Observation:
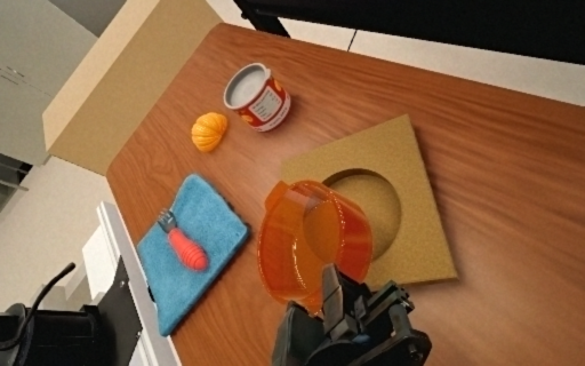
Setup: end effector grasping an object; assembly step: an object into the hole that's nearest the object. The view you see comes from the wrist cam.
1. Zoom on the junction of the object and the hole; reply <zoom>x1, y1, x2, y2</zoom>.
<zoom>170, 56, 480, 366</zoom>
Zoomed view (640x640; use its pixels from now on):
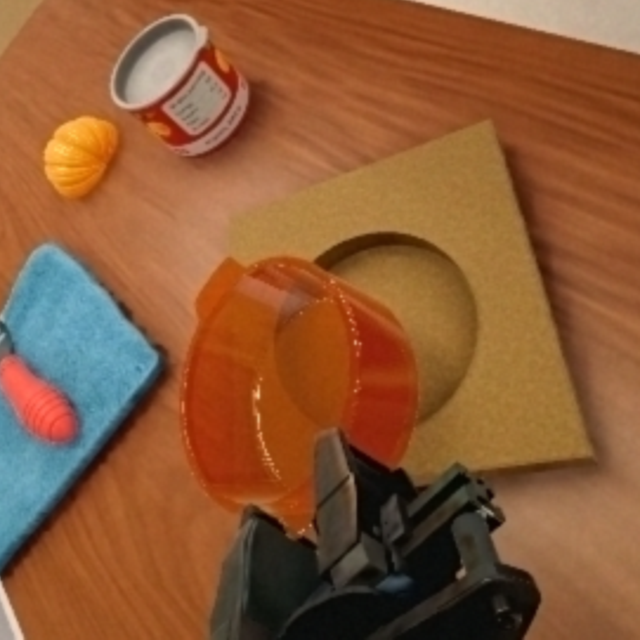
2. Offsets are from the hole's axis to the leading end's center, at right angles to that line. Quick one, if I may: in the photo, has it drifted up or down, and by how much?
Down, 28.4 mm
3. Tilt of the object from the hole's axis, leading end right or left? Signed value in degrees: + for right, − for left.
15
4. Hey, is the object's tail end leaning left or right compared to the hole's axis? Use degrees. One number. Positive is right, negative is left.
-15
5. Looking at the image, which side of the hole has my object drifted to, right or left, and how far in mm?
Left, 12.7 mm
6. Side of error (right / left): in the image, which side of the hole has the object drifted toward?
Left
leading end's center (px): (328, 394)
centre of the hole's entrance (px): (366, 328)
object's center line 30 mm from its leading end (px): (272, 381)
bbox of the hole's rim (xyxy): [274, 232, 478, 438]
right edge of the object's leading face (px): (420, 372)
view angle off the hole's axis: 29°
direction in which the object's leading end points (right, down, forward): [0.73, 0.29, 0.62]
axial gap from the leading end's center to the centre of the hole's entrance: 13.1 mm
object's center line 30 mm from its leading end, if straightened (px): (290, 375)
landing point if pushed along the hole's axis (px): (343, 402)
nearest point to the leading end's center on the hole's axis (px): (353, 318)
